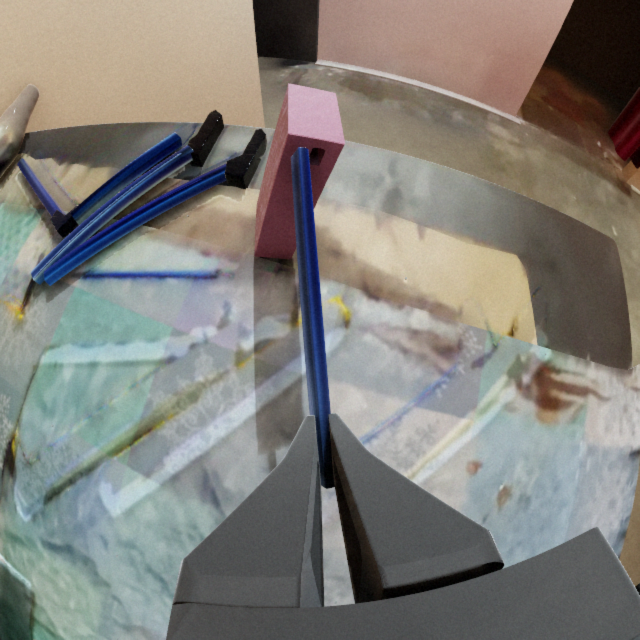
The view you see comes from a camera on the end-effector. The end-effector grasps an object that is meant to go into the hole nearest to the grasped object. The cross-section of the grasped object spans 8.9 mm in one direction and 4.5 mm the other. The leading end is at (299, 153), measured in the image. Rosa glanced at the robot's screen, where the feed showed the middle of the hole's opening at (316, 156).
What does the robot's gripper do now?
Tilt the object's rear end 13.9° toward the camera, pivoting on its leading end. Twist it 8.9° counterclockwise, as seen from its rear end. Shift the object 6.8 mm right and 6.7 mm away from the camera. Then push it straight in.
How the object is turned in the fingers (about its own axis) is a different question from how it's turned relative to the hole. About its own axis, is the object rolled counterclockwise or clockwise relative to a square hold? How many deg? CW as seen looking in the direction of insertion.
25.9° clockwise
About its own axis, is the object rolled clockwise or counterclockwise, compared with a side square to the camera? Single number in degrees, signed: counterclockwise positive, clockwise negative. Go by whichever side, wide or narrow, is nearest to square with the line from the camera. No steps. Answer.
-26.2
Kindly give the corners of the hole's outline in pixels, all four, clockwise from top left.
(312, 147), (326, 149), (319, 165), (306, 163)
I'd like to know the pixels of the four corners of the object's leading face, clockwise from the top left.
(298, 146), (309, 148), (300, 159), (290, 157)
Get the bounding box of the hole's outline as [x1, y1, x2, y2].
[306, 147, 326, 165]
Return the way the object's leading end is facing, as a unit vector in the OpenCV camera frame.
[-0.08, -0.99, 0.10]
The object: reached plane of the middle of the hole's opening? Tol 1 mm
No
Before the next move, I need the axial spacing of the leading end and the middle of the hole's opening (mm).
4.5
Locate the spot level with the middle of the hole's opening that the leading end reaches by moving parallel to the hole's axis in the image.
(299, 146)
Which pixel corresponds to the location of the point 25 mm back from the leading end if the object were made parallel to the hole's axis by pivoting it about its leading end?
(301, 197)
